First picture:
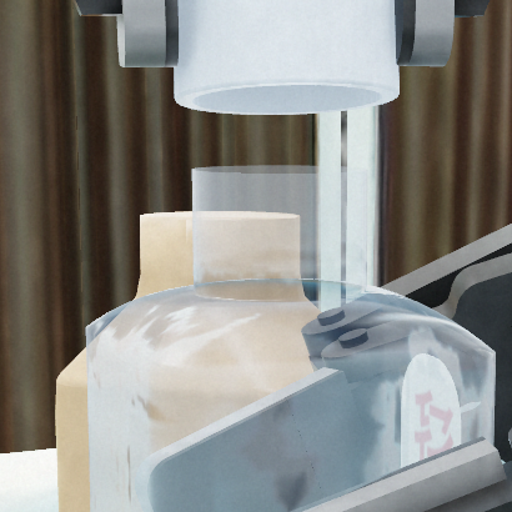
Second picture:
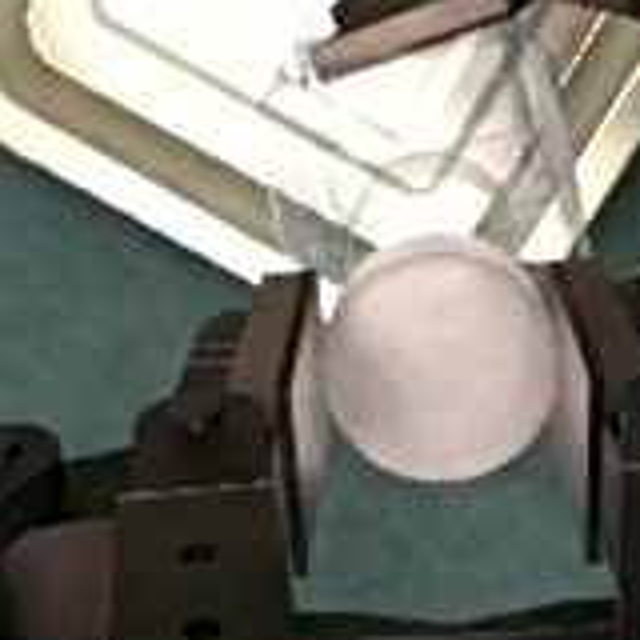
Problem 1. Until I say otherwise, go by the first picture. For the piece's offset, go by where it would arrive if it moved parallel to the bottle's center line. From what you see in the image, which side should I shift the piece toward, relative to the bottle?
The left

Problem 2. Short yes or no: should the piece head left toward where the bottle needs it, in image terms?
Yes

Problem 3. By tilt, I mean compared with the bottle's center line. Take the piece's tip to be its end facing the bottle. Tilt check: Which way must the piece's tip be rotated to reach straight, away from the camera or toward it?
The tip must be rotated 8° away from the camera.

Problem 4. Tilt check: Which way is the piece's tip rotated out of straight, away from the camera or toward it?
The tip is rotated 8° toward the camera.

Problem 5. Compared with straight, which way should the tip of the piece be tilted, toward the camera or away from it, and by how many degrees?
Away from the camera, 8°

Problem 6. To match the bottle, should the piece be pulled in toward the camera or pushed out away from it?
Pushed out
